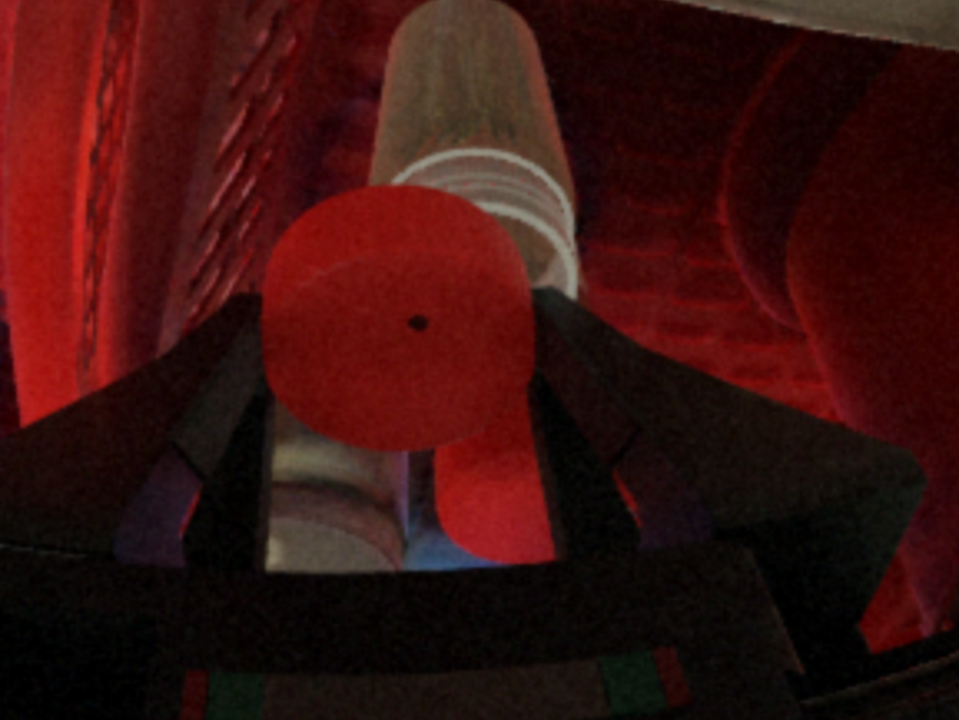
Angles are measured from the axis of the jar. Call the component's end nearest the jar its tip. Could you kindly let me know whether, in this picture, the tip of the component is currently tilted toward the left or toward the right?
The tip is tilted toward the left.
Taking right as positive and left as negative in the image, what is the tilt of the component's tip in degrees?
-4°
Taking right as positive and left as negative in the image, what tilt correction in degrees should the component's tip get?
4°
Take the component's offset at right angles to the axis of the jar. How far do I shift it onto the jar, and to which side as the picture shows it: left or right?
13.0 mm to the right
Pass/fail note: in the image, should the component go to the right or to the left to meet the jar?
To the right
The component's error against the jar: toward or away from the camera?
Toward
